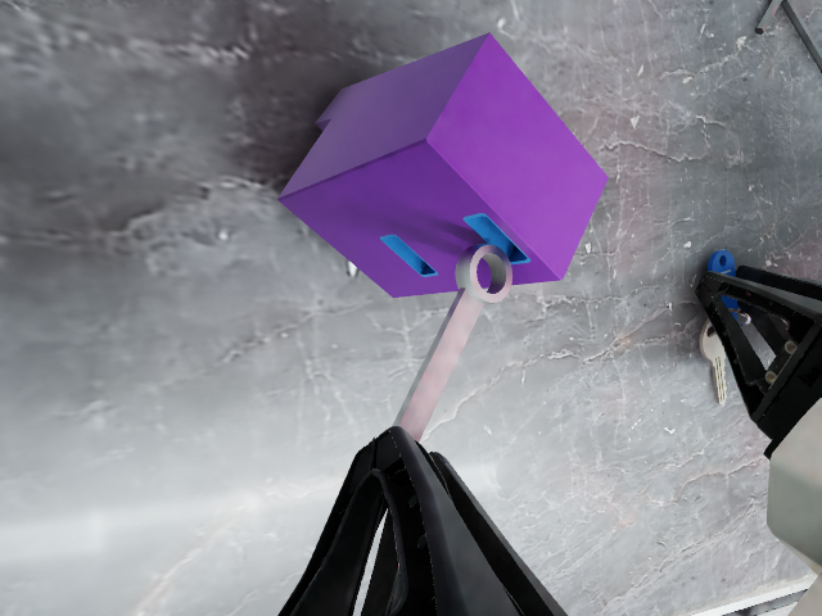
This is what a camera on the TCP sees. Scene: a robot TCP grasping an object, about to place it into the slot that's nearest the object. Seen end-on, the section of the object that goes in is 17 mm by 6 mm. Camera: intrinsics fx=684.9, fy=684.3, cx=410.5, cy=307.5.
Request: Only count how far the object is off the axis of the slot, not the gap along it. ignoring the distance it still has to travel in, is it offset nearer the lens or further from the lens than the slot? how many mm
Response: further from the lens, 4.2 mm

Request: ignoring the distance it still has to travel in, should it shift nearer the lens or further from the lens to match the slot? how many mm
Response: nearer the lens, 4.2 mm

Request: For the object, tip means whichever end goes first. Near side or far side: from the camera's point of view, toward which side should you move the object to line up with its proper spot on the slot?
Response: Near side
